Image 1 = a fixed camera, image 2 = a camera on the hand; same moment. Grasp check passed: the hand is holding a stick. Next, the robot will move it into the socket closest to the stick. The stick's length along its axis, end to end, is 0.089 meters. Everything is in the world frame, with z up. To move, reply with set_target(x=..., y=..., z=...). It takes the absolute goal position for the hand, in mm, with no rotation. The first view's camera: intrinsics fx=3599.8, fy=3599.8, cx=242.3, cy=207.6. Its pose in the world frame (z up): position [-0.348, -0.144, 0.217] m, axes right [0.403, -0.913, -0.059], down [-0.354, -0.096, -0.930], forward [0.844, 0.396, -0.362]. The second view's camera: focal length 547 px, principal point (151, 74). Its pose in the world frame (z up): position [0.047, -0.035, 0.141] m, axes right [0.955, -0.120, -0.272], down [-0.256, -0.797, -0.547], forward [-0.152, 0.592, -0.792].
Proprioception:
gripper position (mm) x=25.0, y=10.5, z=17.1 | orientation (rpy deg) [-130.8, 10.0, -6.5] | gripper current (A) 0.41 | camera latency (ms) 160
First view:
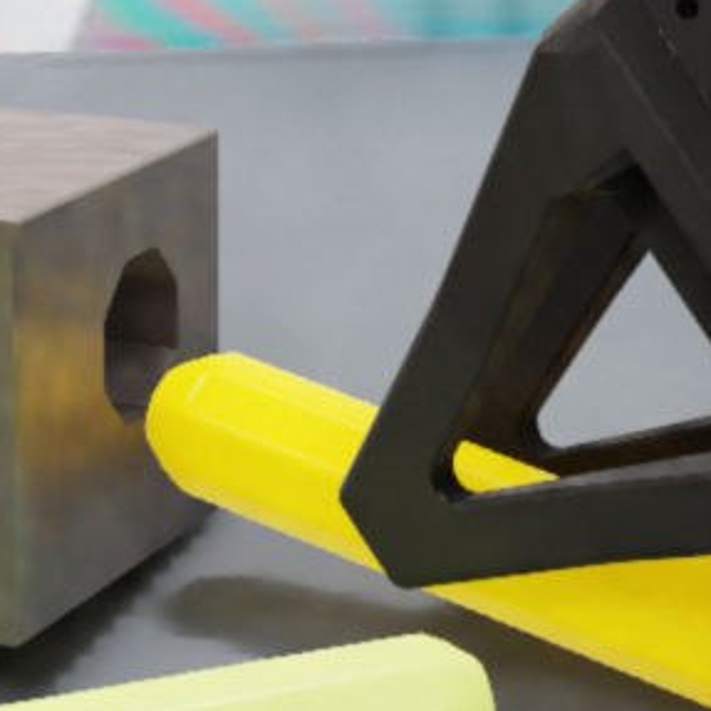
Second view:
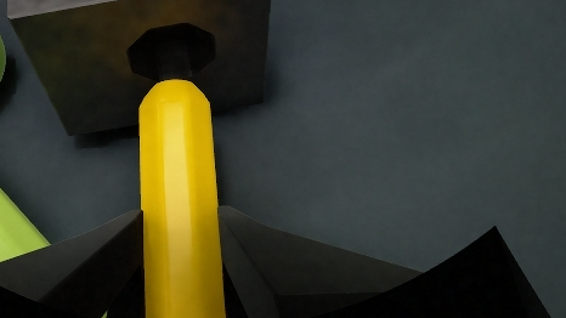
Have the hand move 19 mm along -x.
set_target(x=6.0, y=10.5, z=17.1)
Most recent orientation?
[-130.8, 10.0, -6.5]
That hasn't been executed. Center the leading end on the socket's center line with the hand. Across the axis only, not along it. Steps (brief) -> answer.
Now at x=25.0, y=10.5, z=17.1
Move by x=2.2, y=0.0, z=8.3
x: 25.0 + 2.2 = 27.2
y: 10.5 + 0.0 = 10.5
z: 17.1 + 8.3 = 25.4
So: set_target(x=27.2, y=10.5, z=25.4)
